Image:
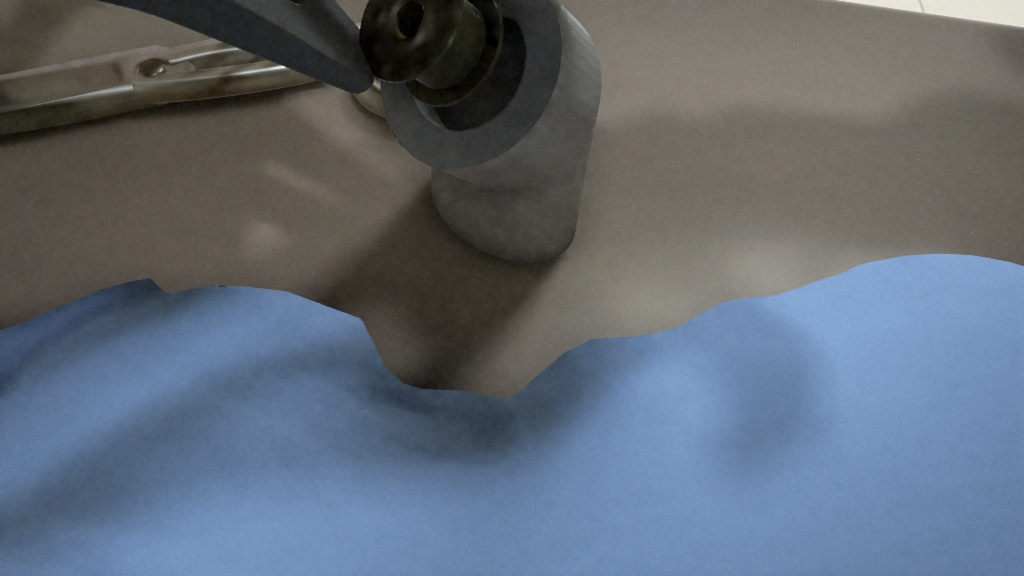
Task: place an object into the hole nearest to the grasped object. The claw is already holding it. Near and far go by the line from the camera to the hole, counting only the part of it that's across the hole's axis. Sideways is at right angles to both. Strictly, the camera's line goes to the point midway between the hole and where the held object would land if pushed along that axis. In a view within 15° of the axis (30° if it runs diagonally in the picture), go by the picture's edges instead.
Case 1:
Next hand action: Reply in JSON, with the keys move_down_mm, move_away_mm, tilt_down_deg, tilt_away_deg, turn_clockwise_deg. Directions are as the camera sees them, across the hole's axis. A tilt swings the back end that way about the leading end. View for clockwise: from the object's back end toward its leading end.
{"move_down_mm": 1.1, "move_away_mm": -2.3, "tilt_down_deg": 0, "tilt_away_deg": -8, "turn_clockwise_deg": 0}
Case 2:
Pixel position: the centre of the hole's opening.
(466, 65)
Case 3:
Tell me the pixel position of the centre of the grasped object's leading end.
(452, 47)
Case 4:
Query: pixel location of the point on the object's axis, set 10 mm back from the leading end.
(413, 22)
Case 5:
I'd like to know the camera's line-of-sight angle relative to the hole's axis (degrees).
35.9 degrees
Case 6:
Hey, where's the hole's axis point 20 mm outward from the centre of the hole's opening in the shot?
(398, 20)
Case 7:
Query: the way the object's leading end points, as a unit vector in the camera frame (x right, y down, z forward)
[0.54, 0.16, 0.82]
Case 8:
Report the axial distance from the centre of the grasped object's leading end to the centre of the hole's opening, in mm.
2.5 mm
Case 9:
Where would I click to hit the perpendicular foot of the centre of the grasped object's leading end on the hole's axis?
(458, 60)
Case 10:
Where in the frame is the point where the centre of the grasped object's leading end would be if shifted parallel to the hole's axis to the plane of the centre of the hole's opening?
(460, 53)
